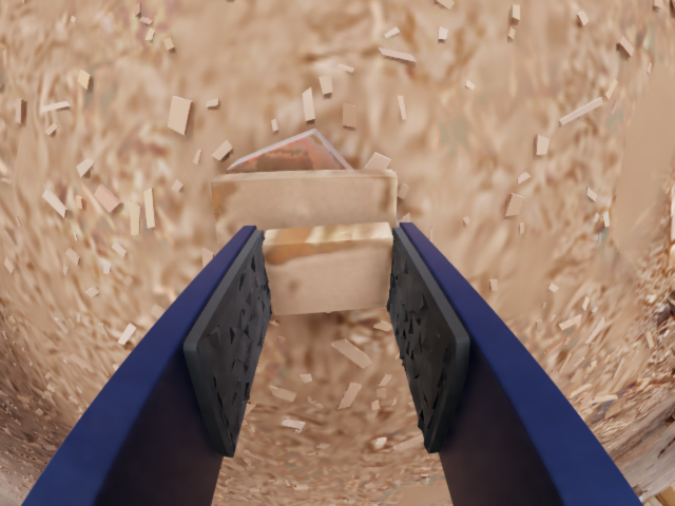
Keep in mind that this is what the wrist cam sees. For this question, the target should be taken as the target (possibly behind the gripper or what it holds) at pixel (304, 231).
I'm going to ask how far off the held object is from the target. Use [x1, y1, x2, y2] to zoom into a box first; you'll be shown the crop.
[90, 100, 480, 490]
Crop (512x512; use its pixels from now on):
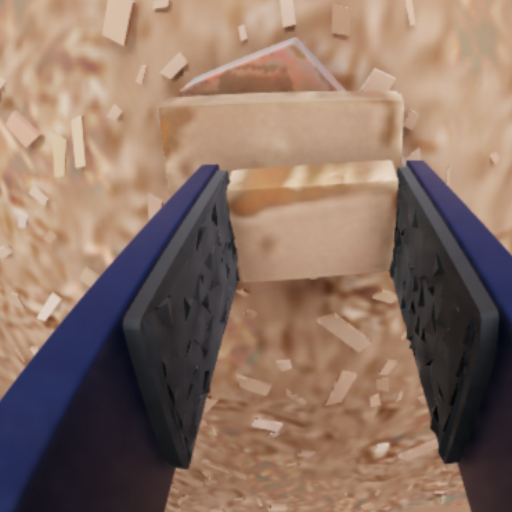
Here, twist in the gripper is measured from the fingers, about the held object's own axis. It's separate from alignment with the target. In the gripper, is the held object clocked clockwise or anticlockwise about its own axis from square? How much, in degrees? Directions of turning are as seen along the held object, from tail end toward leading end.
Anticlockwise, 3°
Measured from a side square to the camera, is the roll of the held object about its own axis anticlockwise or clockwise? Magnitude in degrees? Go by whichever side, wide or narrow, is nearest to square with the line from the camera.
Anticlockwise, 4°
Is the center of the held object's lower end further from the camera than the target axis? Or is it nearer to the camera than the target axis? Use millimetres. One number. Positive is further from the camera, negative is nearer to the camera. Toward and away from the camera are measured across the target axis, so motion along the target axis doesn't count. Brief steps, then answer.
Leading end at (314, 213), target at (281, 172)
Gap along the axis ≈ 8.3 mm
Pushed straight on, it lands at (314, 196)
Its miss has a component of 21.0 px further from the camera
Scale that way ≈ 3.98 px/mm
Offset = 21.0 / 3.98 = 5.3 mm
Answer: 5.3
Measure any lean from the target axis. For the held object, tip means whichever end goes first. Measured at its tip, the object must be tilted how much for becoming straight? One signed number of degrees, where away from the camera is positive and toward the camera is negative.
+5°
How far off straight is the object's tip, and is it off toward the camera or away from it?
5°, toward the camera
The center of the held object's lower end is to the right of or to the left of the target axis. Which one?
Right
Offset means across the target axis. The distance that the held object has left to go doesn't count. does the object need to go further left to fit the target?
yes
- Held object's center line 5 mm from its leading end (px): (314, 227)
